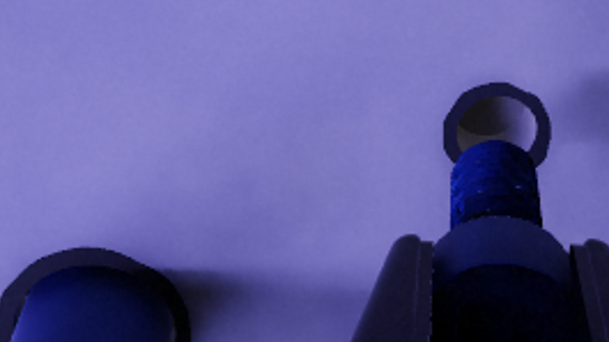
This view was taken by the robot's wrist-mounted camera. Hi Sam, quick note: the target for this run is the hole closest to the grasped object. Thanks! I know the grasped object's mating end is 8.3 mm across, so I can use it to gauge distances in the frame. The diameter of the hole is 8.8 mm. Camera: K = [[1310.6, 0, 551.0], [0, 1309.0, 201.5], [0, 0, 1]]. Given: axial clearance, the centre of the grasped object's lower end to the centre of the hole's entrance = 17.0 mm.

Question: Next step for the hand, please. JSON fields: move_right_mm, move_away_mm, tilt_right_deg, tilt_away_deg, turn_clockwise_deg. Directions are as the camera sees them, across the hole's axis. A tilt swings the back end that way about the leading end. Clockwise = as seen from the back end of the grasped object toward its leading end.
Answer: {"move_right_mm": 1.4, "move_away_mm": 3.8, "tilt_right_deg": 6, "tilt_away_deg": 2, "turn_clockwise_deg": 0}
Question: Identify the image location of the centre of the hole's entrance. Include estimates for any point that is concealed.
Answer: (497, 134)
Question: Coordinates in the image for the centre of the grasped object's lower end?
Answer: (494, 176)
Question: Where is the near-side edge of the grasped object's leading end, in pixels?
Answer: (483, 138)
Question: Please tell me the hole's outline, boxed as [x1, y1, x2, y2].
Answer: [456, 96, 537, 170]
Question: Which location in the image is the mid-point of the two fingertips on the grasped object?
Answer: (491, 260)
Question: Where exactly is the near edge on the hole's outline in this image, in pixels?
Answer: (487, 97)
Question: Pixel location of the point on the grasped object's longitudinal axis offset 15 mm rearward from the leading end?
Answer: (495, 253)
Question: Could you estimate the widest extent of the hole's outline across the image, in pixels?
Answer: 82 px
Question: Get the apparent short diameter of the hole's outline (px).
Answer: 73 px
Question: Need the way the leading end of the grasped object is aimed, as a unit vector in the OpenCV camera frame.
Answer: [-0.04, -0.45, 0.89]
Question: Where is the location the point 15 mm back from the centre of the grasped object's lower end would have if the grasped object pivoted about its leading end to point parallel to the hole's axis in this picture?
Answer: (514, 254)
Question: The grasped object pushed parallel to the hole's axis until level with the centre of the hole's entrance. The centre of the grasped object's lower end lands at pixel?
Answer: (475, 106)
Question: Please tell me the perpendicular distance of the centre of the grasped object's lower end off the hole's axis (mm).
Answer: 4.1 mm
